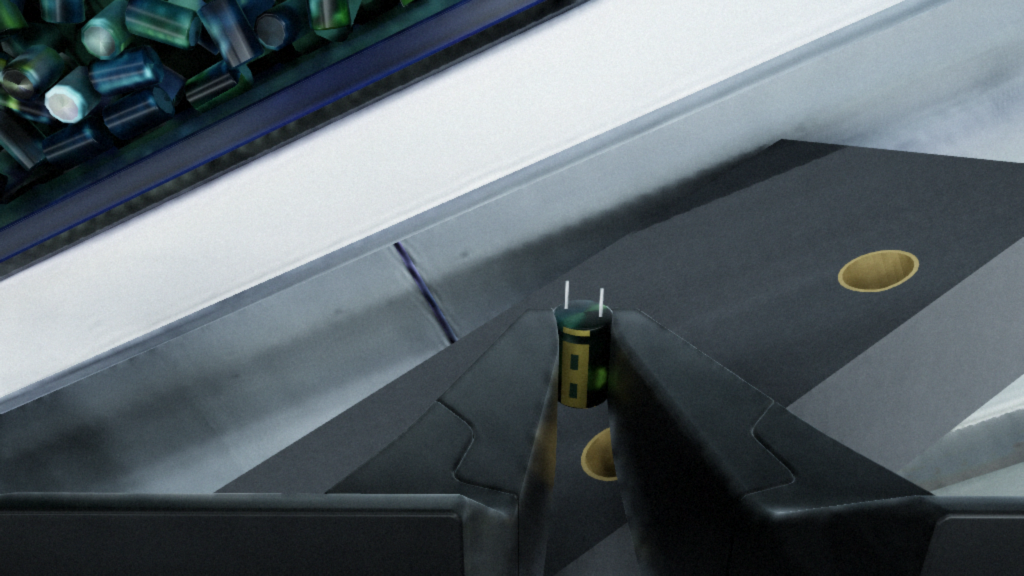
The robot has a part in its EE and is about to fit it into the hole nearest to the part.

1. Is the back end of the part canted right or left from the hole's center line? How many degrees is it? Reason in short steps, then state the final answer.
Leading end at (579, 394)
10 mm back along its center line: (582, 333)
If it were straight, that would be at (552, 338)
The difference has a component of 28.8 px right
At about 7.29 px/mm, that's 28.8 / 7.29 = 4.0 mm
Its back end leans asin(4.0 / 10) = 24° that way, so its leading end points left
Answer: 24 degrees right
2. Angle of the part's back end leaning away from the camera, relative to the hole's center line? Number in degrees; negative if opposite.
-5
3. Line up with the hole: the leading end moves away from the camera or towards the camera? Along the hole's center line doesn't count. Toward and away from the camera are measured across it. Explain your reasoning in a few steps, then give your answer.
Leading end at (579, 394), hole at (619, 450)
Gap along the axis ≈ 15.7 mm
Pushed straight in, it lands at (618, 474)
Its miss has a component of 21.7 px towards the camera
Scale that way ≈ 4.12 px/mm
Offset = 21.7 / 4.12 = 5.3 mm
Answer: Away
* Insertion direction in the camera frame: [0.41, 0.82, 0.39]
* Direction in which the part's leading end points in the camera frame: [0.00, 0.89, 0.45]
